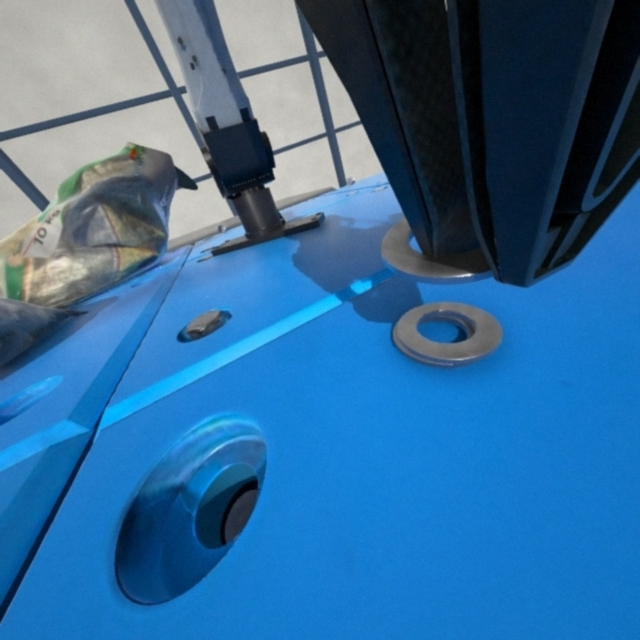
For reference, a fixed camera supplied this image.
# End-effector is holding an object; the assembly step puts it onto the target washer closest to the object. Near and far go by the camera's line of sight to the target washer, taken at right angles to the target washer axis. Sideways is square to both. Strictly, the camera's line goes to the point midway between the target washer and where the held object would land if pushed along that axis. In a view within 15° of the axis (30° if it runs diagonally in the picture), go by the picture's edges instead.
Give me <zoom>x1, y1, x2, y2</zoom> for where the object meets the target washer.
<zoom>300, 180, 620, 500</zoom>
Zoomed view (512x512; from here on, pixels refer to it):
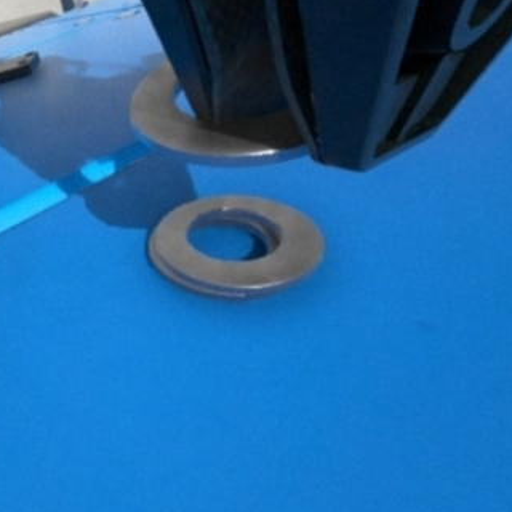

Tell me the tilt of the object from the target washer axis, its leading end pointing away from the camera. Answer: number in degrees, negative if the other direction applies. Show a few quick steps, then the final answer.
If it were straight, the object would be seen about 70° from end-on
It's seen about 57° from end-on
Its upper end leans 70 - 57 = 13° towards the camera, so its leading end points away from the camera
Final answer: 13

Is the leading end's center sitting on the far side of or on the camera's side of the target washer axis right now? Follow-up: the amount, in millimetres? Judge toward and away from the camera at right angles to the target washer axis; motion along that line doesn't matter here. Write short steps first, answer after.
Leading end at (238, 98), target washer at (230, 231)
Gap along the axis ≈ 30.7 mm
Pushed straight on, it lands at (230, 256)
Its miss has a component of 24.1 px towards the camera
Scale that way ≈ 3.2 px/mm
Offset = 24.1 / 3.2 = 7.5 mm
Final answer: 7.5 mm to the camera's side

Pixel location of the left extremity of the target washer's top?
(155, 228)

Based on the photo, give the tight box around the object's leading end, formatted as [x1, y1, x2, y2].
[131, 43, 383, 169]

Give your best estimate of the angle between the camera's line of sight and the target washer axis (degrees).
52

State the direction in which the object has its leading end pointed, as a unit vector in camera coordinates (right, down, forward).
[0.35, 0.63, 0.69]

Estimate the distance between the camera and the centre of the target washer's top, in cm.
8.2 cm
